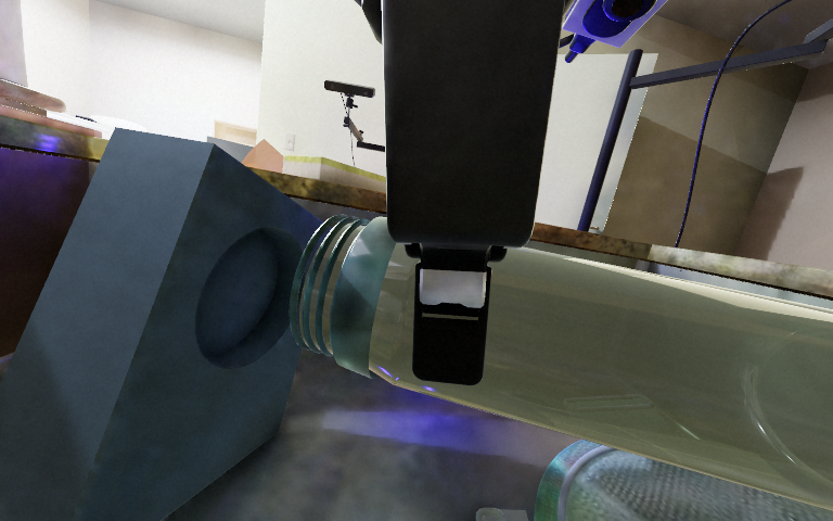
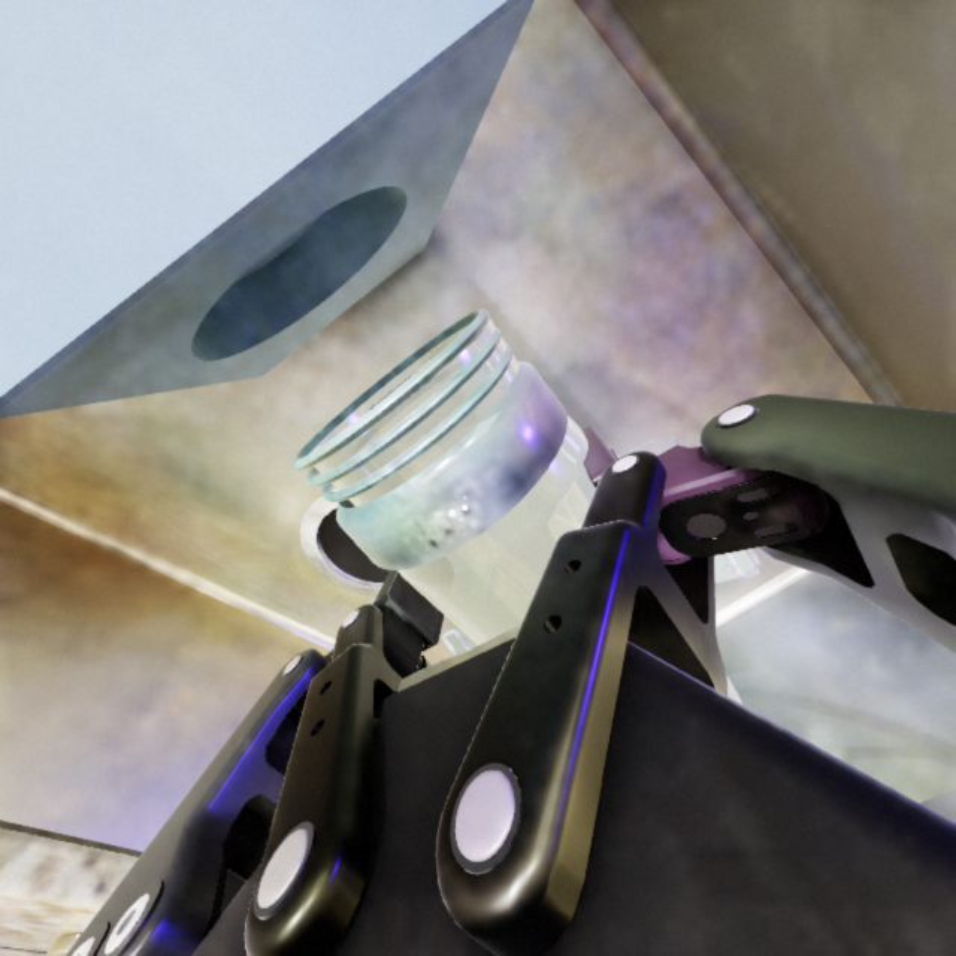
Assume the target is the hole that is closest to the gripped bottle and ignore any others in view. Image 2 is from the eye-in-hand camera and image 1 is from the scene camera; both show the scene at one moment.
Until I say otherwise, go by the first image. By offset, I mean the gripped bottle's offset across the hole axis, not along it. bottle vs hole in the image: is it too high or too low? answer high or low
high
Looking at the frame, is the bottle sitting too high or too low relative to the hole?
Too high
